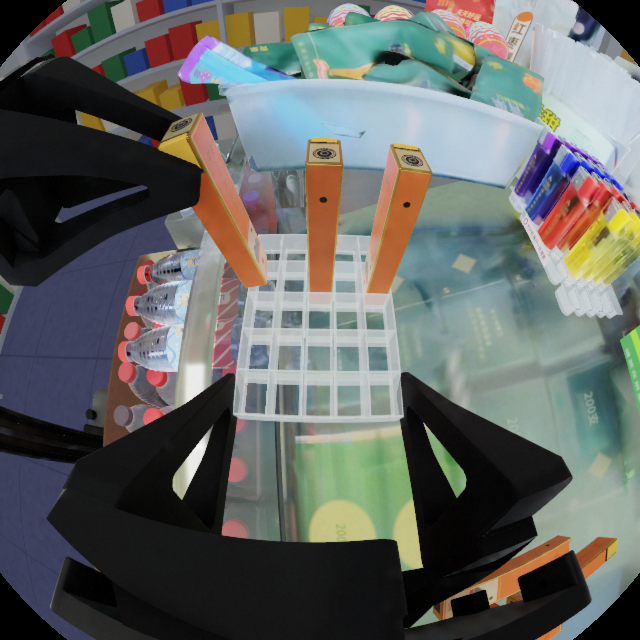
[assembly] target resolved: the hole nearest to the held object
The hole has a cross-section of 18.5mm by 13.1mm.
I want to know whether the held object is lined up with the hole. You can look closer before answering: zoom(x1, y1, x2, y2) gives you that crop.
zoom(160, 160, 330, 330)
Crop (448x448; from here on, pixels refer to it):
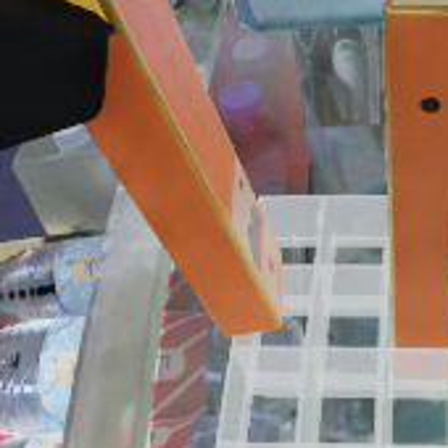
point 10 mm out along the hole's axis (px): [267, 272]

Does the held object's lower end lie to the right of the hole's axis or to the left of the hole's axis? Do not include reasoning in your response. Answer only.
left

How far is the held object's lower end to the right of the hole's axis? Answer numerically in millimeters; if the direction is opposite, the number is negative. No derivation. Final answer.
-3
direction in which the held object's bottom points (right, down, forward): [0.11, 0.39, 0.91]
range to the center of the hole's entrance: 14.2 cm
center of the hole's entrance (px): [275, 305]
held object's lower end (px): [254, 294]

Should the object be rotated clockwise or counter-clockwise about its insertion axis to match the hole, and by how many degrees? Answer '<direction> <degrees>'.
clockwise 7

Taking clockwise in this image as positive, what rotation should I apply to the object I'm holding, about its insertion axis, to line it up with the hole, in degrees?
+7°

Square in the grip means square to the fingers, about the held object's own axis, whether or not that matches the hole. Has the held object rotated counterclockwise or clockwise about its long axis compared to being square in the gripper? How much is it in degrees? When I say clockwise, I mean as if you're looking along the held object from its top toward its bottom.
counterclockwise, 1 degree
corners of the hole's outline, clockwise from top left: [248, 268], [313, 267], [304, 346], [235, 346]

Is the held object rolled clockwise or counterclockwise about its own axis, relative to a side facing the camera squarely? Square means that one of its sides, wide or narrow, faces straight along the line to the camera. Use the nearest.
clockwise
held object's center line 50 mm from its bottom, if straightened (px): [197, 79]

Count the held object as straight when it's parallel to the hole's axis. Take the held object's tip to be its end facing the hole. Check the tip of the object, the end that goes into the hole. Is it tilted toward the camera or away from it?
Away from it

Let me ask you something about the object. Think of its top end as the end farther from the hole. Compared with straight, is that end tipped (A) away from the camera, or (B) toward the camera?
B
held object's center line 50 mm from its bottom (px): [148, 102]

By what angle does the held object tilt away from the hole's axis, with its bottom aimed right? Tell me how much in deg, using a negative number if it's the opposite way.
+8

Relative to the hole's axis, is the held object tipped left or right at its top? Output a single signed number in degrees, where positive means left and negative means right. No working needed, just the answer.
+8
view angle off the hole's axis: 38 degrees
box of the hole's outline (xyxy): [235, 267, 313, 346]
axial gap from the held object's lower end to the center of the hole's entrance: 3 mm
